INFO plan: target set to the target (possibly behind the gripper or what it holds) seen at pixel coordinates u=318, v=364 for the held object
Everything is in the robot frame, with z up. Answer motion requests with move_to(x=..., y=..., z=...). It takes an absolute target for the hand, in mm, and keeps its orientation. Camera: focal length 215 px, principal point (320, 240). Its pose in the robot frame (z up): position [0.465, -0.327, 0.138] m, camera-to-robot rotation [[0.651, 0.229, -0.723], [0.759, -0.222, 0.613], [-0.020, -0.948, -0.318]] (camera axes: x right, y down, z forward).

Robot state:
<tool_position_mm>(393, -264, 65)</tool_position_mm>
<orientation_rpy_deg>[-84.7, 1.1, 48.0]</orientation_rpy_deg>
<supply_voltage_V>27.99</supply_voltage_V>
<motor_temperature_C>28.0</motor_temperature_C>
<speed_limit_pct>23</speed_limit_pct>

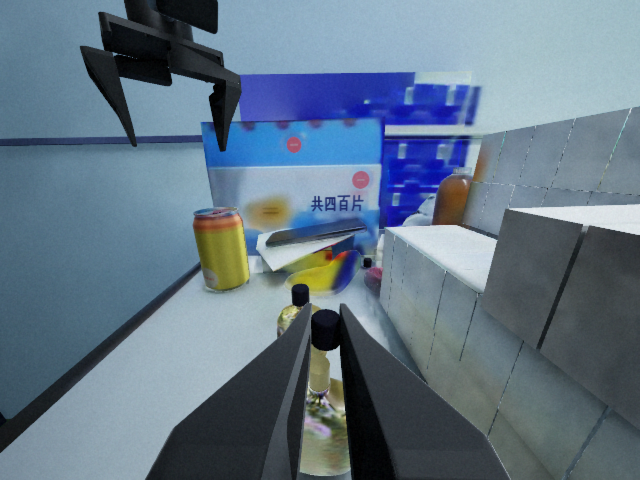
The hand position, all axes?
(393, -264, 65)
